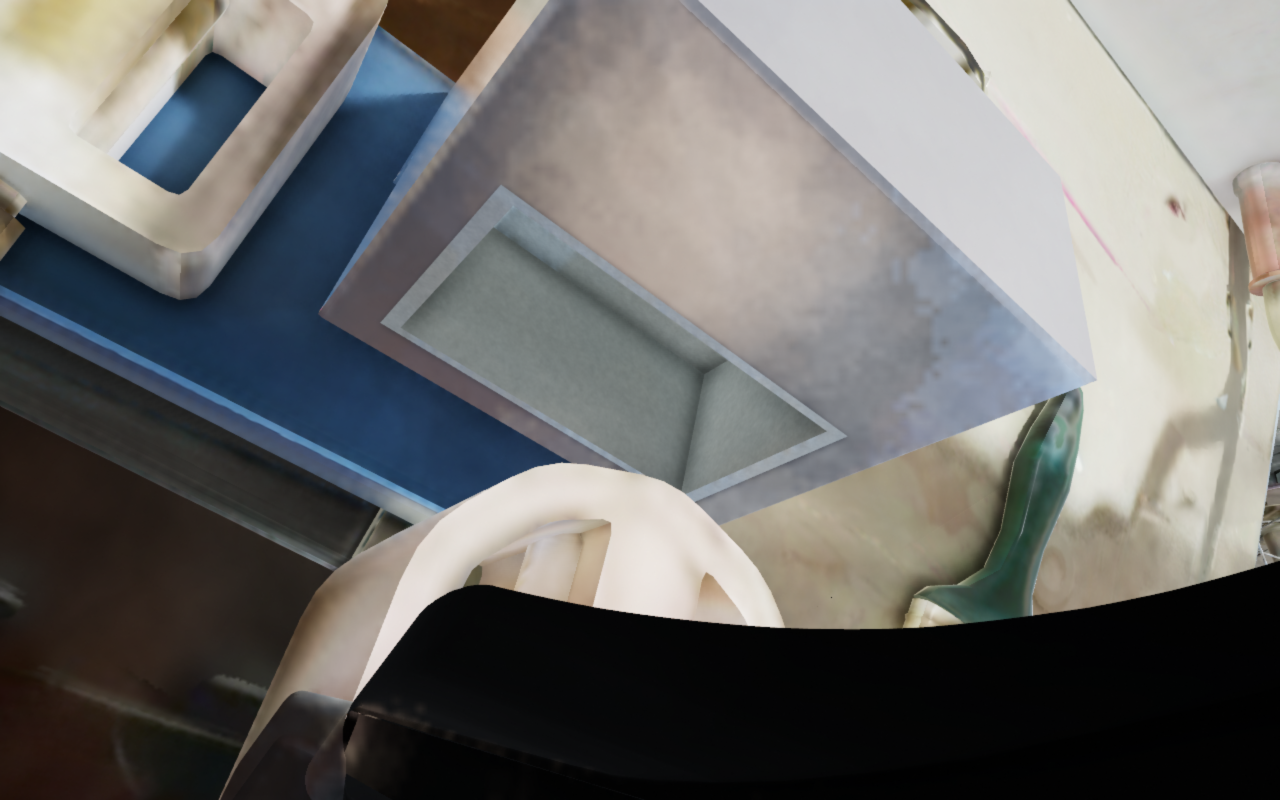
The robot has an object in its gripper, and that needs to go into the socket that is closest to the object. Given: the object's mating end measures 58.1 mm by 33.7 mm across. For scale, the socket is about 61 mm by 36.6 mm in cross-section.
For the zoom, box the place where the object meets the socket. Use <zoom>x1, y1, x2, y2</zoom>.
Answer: <zoom>330, 50, 1080, 800</zoom>
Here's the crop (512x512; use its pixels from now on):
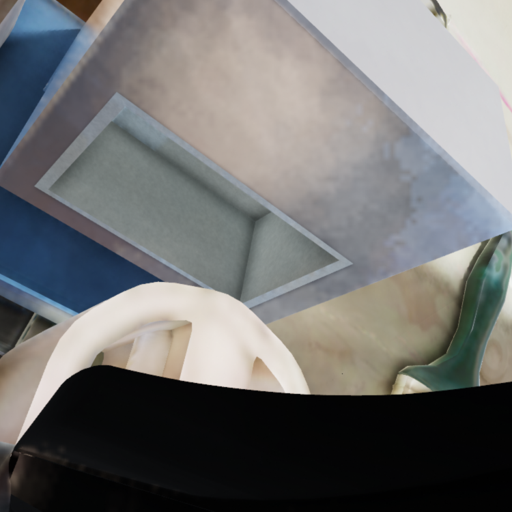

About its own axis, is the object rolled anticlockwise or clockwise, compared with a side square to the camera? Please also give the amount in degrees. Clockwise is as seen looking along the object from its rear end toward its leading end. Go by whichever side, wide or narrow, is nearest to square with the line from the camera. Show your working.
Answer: Across its leading end, its midline runs from (147, 297) to (218, 334)
Square to the camera, that would run from (140, 304) to (227, 328)
So it's rolled about 29° clockwise
=> clockwise, 29°

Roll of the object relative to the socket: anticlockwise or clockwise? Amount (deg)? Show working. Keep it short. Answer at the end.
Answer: Across its leading end, its midline runs from (147, 297) to (218, 334)
Matched to the socket, that would run from (147, 297) to (218, 334)
So it's rolled about 0°
=> 0°

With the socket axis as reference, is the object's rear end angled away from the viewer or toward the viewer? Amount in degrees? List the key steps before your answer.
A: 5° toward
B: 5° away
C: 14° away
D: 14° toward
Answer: If it were straight, the object would be seen about 62° from end-on
It's seen about 67° from end-on
Its rear end leans 67 - 62 = 5° away from the viewer, so its leading end points toward the viewer
=> B

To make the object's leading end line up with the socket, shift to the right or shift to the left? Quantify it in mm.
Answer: left, 3.4 mm

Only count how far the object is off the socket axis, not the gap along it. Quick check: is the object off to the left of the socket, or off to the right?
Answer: It's off to the right.

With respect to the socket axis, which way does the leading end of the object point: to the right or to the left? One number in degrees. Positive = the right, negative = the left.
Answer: 0
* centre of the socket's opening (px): (193, 224)
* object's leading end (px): (184, 316)
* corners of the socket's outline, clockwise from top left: (125, 106), (339, 260), (239, 304), (48, 189)
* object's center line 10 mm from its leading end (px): (172, 361)
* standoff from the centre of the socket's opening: 24.1 mm
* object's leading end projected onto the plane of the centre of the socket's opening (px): (207, 228)
